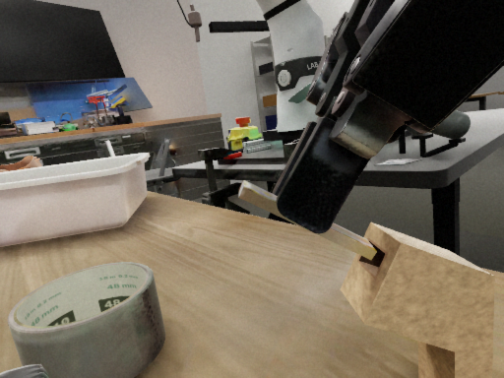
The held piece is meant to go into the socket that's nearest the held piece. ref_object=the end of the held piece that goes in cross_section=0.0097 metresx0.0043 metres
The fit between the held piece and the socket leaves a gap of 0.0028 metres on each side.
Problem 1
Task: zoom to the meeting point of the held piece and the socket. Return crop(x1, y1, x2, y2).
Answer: crop(310, 170, 440, 300)
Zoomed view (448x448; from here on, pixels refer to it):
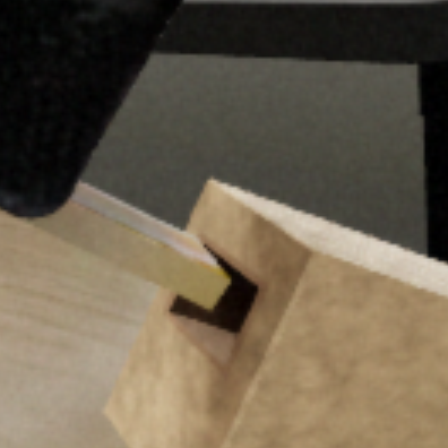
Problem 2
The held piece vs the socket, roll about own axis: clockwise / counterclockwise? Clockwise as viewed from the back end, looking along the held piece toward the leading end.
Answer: Clockwise
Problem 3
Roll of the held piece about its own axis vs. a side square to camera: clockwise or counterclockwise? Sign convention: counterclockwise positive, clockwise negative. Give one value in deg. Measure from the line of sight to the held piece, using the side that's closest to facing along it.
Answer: -17
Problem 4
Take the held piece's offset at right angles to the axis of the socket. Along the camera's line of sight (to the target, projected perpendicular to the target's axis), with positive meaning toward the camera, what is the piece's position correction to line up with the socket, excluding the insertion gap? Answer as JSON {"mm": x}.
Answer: {"mm": -3.7}
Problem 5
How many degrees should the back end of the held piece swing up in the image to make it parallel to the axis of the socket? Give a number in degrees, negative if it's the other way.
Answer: -6
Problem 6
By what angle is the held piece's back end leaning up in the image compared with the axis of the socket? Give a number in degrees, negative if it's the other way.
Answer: 6
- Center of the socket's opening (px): (211, 300)
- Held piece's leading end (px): (208, 274)
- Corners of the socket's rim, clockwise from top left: (201, 240), (260, 288), (223, 366), (169, 311)
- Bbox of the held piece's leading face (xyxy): [185, 241, 232, 310]
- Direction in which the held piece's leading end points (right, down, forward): [0.90, 0.43, 0.12]
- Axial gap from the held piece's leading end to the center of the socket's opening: 3.7 mm
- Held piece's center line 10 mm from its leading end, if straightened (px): (131, 247)
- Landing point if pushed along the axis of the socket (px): (235, 284)
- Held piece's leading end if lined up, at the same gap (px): (184, 291)
